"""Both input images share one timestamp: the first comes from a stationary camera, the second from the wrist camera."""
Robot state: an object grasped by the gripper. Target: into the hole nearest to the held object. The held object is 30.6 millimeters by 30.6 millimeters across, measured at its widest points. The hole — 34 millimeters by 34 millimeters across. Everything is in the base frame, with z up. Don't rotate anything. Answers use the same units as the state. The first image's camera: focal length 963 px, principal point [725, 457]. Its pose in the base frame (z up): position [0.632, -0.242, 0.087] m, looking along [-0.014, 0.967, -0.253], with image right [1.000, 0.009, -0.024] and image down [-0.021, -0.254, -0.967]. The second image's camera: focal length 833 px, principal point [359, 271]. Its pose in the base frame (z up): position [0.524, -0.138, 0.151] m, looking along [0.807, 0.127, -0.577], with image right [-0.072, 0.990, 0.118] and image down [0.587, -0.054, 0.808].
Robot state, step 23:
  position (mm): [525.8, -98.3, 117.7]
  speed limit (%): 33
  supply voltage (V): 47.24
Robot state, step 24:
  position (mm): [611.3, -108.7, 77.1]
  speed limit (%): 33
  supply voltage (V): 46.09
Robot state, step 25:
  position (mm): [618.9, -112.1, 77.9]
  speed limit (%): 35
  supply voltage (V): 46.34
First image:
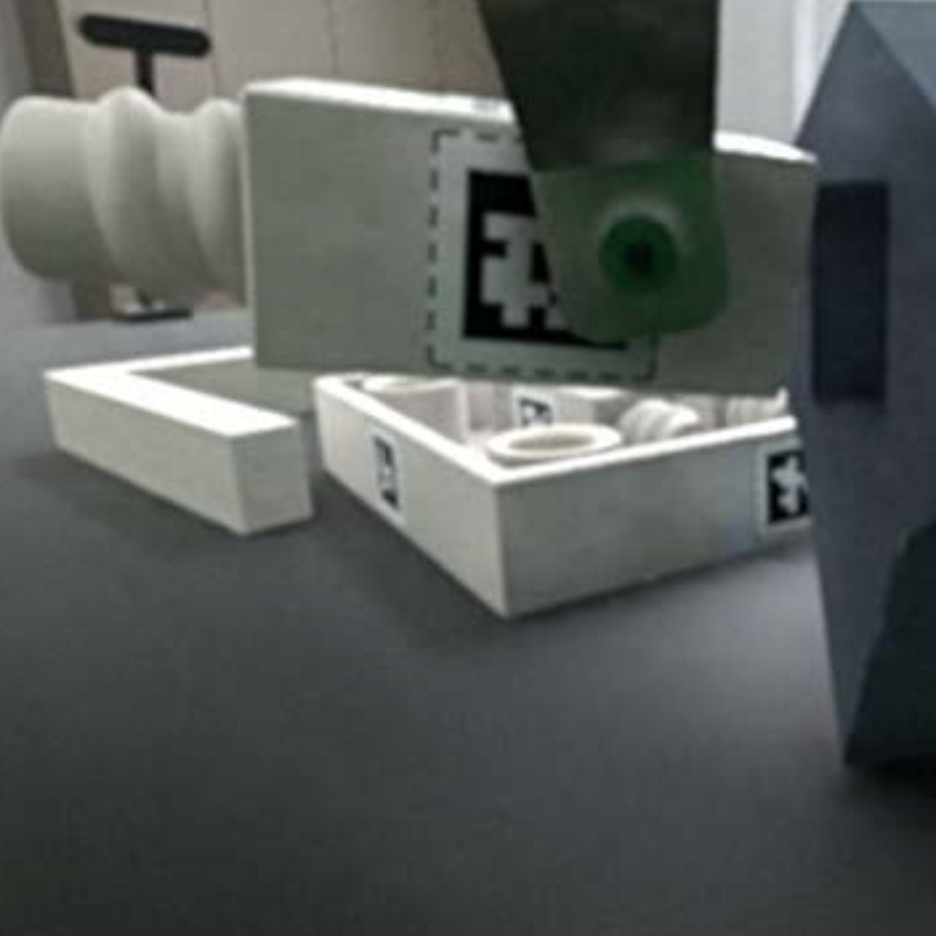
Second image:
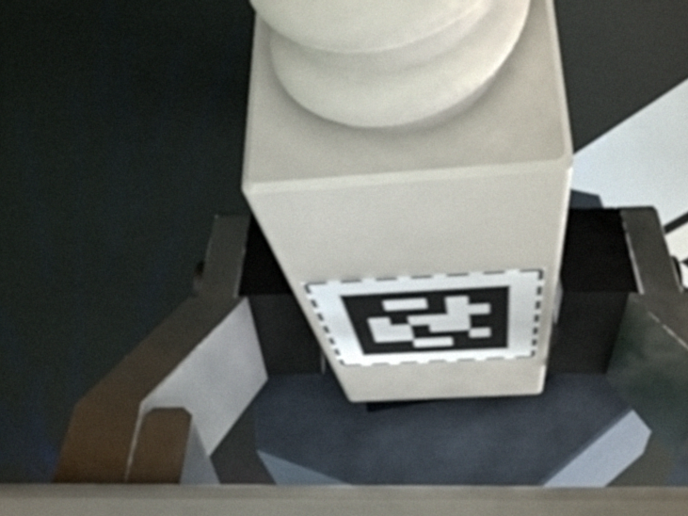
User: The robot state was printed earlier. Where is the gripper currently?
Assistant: [618.9, -112.1, 77.9]
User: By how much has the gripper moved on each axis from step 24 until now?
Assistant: [7.6, -3.4, 0.8]
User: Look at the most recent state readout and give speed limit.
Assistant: 35%
